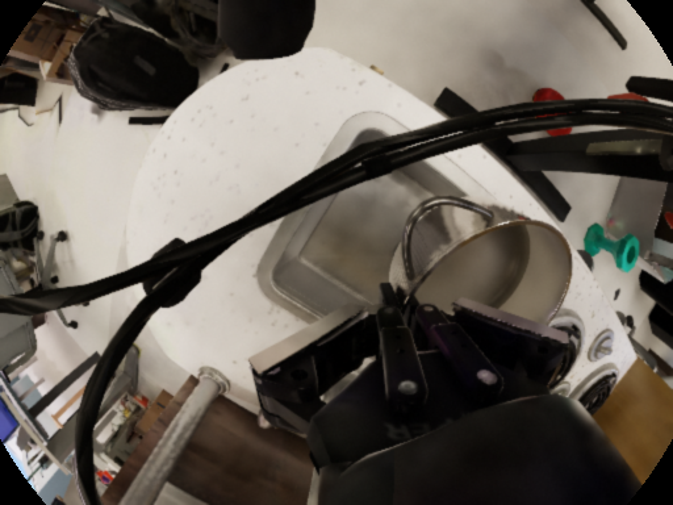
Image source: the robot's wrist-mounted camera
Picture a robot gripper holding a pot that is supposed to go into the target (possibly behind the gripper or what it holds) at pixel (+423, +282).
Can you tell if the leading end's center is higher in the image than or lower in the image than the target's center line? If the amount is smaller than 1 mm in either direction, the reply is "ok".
higher
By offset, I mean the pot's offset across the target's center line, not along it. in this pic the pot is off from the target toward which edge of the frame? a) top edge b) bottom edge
a
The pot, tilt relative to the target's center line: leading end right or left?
left
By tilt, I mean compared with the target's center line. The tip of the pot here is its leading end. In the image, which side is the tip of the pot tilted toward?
Left
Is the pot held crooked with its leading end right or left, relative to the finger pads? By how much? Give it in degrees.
left, 2°
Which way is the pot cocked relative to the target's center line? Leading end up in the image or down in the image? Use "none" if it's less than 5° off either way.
up
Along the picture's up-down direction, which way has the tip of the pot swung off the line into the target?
Upward
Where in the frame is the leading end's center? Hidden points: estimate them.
(459, 263)
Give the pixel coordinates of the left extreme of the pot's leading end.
(396, 266)
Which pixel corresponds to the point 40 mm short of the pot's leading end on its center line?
(481, 295)
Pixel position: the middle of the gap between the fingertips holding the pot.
(392, 294)
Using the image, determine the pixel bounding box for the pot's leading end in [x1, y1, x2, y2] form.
[396, 201, 513, 313]
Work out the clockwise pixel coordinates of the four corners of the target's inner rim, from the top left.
(365, 121), (550, 276), (450, 388), (264, 283)
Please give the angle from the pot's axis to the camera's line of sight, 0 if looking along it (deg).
42°
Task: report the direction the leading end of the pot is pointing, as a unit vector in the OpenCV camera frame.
[-0.02, -0.50, 0.87]
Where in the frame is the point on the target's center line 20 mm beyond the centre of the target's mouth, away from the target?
(429, 292)
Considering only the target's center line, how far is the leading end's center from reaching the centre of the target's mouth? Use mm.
Unclear at this size: about 9 to 33 mm. A closer look would settle it.
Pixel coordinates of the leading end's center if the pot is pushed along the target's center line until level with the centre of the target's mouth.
(453, 258)
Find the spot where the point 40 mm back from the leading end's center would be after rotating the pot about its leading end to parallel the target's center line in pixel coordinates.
(479, 283)
